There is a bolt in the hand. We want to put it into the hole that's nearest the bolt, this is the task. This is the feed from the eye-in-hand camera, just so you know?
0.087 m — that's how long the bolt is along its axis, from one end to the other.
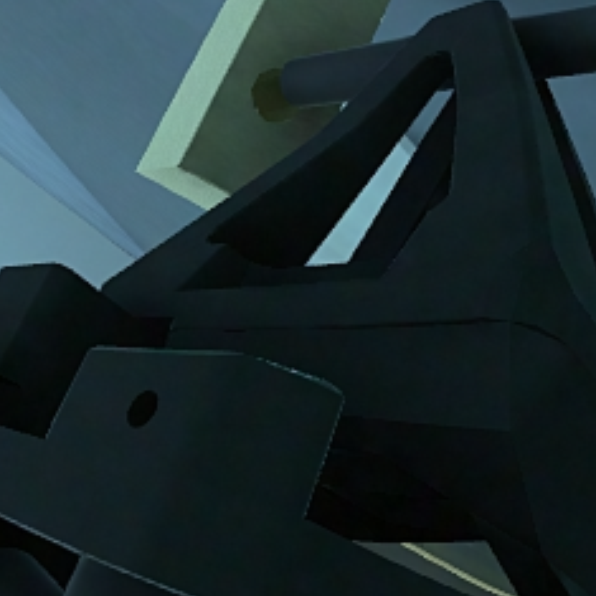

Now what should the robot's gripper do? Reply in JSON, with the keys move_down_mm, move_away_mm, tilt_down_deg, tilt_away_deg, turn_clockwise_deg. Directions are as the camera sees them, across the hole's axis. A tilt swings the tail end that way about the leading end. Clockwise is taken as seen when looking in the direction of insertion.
{"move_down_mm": 1.4, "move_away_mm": -2.2, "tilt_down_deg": -6, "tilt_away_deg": -18, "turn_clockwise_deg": 0}

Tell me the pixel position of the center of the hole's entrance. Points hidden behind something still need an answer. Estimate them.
(278, 96)

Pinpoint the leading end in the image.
(298, 82)

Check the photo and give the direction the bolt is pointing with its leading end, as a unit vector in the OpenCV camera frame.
[-0.68, 0.09, 0.73]

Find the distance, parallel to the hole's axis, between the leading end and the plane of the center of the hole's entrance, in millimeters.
8 mm

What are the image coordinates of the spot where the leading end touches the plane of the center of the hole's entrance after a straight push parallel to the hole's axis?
(284, 87)
